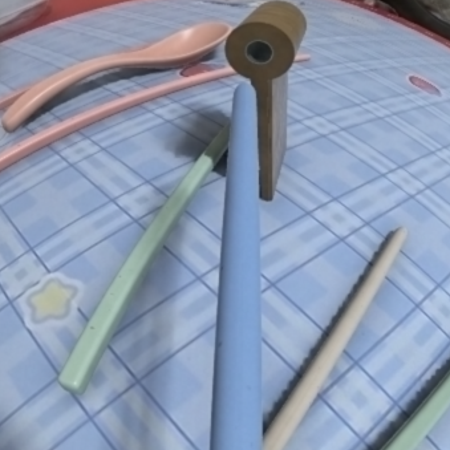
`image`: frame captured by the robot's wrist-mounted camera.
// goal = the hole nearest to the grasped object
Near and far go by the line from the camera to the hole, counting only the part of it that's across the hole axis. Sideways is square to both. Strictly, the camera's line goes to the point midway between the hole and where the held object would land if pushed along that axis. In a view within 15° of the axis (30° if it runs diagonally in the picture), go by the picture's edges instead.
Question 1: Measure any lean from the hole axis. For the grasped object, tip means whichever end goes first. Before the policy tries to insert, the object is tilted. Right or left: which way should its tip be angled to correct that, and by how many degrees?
Right, 11 degrees
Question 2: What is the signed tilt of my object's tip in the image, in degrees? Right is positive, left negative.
-11°
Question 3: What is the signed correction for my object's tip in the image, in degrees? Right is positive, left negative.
11°
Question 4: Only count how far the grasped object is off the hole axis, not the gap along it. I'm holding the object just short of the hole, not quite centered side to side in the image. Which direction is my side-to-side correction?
Leftward.
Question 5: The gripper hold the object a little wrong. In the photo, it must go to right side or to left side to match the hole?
Left side
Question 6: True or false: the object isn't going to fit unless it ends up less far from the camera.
True
